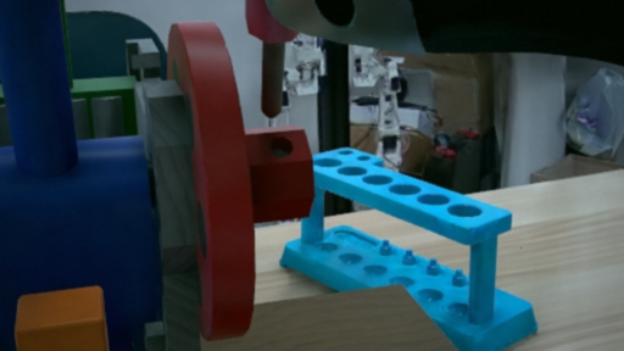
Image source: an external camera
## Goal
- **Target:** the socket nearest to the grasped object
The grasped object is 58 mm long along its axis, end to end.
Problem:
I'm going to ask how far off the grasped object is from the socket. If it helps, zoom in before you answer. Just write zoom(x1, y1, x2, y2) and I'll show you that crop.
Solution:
zoom(170, 10, 370, 210)
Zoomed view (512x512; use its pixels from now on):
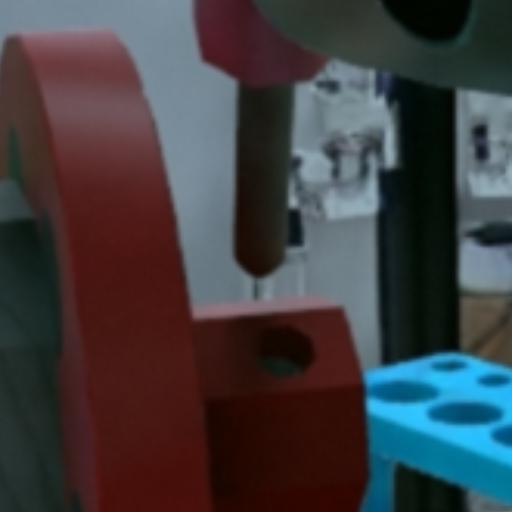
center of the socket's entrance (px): (283, 351)
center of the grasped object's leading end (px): (259, 266)
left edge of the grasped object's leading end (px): (235, 263)
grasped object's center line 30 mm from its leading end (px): (268, 39)
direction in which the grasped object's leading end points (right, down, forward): [-0.06, 0.57, 0.82]
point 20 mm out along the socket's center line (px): (309, 210)
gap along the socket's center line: 1.3 mm
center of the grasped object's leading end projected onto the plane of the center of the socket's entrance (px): (257, 274)
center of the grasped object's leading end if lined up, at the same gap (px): (285, 343)

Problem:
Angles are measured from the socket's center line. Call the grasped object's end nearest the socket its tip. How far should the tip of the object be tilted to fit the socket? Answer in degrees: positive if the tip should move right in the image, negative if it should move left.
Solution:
-4°

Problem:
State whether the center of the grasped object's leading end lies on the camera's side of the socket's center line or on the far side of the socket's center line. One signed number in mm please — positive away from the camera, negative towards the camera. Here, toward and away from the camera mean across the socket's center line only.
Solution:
8.5

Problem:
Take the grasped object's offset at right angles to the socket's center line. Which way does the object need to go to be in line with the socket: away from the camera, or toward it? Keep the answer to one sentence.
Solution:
It needs to go toward the camera.
